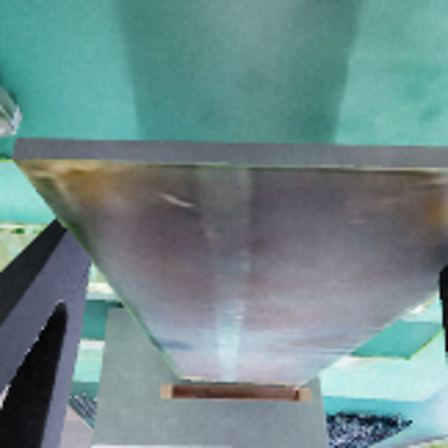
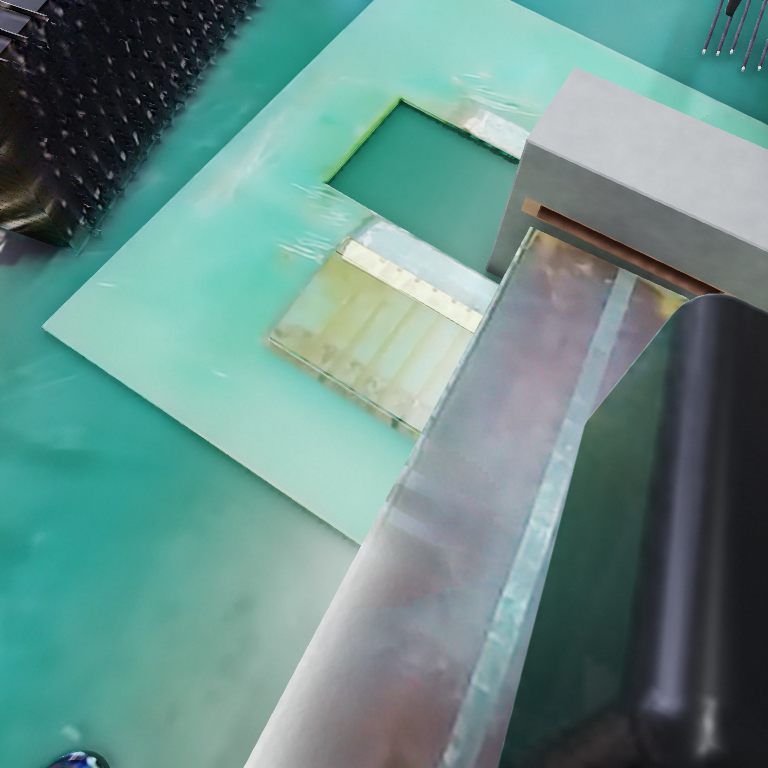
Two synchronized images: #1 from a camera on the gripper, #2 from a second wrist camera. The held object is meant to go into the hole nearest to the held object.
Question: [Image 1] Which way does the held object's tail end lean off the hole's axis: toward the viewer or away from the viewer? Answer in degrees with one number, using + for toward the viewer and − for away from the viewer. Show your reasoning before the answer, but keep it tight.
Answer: If it were straight, the held object would be seen about 18° from end-on
It's seen about 6° from end-on
Its tail end leans 18 - 6 = 12° toward the viewer, so its leading end points away from the viewer
Answer: 12
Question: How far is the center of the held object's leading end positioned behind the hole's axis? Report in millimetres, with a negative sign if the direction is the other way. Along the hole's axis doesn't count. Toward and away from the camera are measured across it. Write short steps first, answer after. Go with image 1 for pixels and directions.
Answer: Image 1: leading end at [239, 379], hole at [235, 392]
Image 2: leading end at [612, 266], hole at [626, 253]
Let g be the gap along the axis, d the offset away from image 1's camera, and s the offset to the right in image 1
s ≈ -0.1 mm
In image 1 it looks 7.4 mm out along the axis: 0.29 g + 0.96 d = 7.4
In image 2 it looks 6.5 mm out along the axis: 0.75 g + 0.61 d - 0.25 s = 6.5
Solving: g = 3.1 mm, d = 6.8 mm
Answer: 6.8
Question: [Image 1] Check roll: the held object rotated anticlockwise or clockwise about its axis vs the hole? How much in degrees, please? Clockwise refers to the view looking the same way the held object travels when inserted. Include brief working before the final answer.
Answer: Across its leading end, its midline runs from [179, 376] to [300, 383]
Matched to the hole, that would run from [179, 379] to [300, 380]
So it's rolled about 3° clockwise
Answer: clockwise, 3°
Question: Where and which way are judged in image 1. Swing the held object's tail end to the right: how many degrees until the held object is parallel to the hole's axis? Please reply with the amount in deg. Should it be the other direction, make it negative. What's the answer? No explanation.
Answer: 0
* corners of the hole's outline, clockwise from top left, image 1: [172, 385], [299, 388], [300, 400], [171, 397]
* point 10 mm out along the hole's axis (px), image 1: [237, 387]
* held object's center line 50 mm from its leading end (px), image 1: [242, 369]
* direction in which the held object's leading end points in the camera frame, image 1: [0.06, 0.44, 0.90]
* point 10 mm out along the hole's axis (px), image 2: [616, 272]
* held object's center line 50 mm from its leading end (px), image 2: [577, 355]
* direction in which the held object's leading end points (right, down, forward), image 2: [0.43, -0.71, 0.55]
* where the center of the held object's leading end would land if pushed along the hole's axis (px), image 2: [615, 260]
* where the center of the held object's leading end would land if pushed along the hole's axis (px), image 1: [238, 381]
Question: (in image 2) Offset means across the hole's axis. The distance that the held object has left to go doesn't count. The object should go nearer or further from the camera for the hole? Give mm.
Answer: Nearer, 6.4 mm.
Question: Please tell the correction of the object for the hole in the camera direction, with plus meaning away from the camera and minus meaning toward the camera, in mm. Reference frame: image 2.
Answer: -6.4 mm
